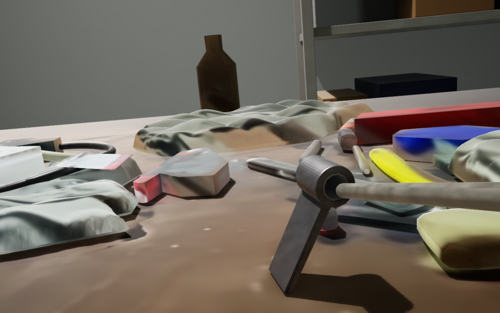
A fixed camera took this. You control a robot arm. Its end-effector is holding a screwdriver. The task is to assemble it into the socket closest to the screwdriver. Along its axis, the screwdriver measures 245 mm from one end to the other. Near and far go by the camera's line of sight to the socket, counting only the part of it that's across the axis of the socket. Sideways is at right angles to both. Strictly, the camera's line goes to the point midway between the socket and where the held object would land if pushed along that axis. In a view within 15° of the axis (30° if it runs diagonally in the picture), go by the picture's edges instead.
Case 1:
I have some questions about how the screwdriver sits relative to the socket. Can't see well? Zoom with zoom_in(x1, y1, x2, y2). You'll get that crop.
zoom_in(290, 150, 390, 250)
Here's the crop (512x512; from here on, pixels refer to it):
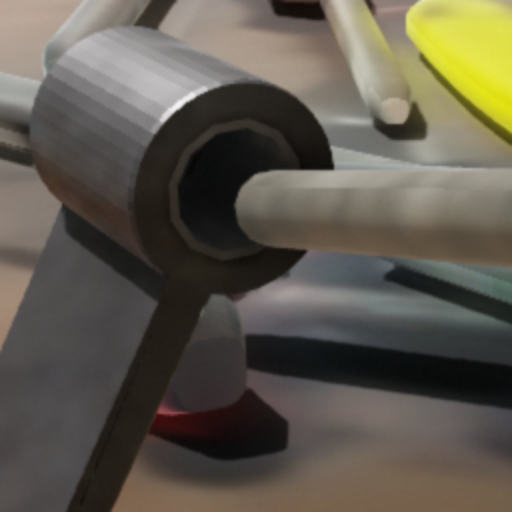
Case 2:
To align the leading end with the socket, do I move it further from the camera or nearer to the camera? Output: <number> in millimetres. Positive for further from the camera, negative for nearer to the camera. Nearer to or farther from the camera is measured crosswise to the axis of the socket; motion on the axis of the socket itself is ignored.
-0.3
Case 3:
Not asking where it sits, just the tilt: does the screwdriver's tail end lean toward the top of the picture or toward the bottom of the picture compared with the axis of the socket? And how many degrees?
up, 10°
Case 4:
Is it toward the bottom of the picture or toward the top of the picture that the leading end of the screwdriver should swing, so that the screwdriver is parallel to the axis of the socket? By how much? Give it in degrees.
up, 10°
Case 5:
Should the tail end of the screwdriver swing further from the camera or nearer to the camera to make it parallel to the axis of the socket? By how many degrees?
further, 14°
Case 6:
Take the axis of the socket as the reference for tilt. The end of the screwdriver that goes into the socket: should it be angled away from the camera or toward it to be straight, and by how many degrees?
Toward the camera, 14°
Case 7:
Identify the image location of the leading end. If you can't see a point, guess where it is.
(270, 208)
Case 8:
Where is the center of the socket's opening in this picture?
(235, 189)
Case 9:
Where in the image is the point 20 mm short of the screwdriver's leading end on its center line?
(394, 213)
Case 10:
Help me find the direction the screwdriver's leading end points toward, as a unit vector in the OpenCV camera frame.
[-0.15, 0.07, 0.99]
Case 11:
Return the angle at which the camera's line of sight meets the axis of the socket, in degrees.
31°
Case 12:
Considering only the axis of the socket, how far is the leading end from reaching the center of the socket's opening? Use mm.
4.7 mm
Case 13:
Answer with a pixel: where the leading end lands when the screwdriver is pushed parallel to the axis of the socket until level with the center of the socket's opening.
(239, 190)
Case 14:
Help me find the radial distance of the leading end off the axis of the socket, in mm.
0.3 mm
